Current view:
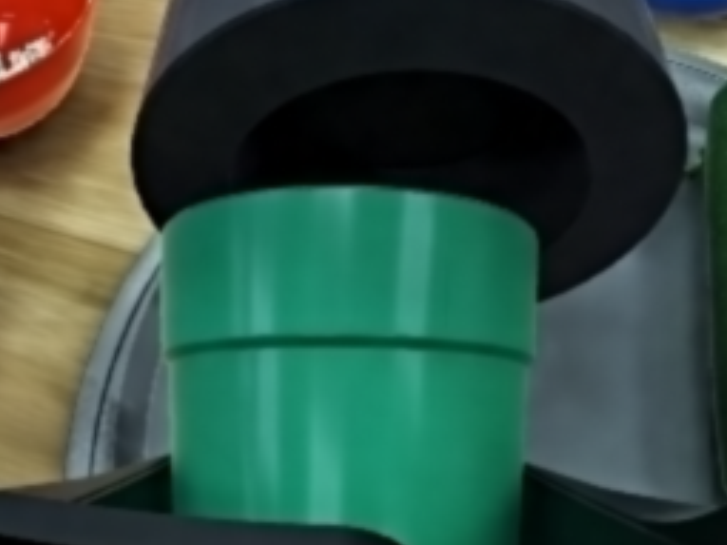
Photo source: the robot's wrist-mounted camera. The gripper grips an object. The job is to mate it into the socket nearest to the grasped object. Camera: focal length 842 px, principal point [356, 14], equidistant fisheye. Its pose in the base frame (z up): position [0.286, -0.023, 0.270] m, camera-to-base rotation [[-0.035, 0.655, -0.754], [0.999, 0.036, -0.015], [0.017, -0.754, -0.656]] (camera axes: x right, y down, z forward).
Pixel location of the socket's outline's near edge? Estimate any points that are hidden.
[416, 69]
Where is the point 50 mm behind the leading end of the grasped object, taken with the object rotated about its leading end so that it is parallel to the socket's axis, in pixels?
[343, 489]
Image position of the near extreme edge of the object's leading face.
[341, 182]
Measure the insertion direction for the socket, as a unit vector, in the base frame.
[-1.00, -0.02, 0.00]
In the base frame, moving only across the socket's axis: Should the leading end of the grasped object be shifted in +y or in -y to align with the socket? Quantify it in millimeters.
+y, 12.6 mm
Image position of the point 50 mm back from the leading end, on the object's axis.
[346, 500]
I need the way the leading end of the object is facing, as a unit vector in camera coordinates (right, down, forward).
[0.01, -0.84, 0.54]
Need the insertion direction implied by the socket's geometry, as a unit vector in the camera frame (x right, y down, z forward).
[0.02, -0.66, 0.75]
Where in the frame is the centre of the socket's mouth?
[411, 198]
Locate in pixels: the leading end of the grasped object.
[349, 250]
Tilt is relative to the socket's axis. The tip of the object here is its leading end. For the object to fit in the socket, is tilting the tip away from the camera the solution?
Yes
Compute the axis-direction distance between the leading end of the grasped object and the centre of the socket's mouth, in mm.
12.0 mm
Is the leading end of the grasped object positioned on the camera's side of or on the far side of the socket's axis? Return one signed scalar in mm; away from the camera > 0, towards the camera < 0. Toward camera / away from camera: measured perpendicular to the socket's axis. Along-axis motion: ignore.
1.2
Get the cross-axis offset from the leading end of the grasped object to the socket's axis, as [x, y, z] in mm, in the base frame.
[-0.2, 12.6, 1.7]
